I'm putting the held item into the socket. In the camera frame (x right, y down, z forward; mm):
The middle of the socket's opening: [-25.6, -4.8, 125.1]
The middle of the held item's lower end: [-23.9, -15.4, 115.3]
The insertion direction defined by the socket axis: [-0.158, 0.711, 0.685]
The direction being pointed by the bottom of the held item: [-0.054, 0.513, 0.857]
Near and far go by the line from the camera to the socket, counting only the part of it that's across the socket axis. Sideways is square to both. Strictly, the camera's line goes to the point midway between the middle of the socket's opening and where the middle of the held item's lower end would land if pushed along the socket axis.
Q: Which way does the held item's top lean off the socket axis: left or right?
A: left
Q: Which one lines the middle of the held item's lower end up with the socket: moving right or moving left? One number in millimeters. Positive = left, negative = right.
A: -1
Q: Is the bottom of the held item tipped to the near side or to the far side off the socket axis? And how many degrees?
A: far side, 14.4°
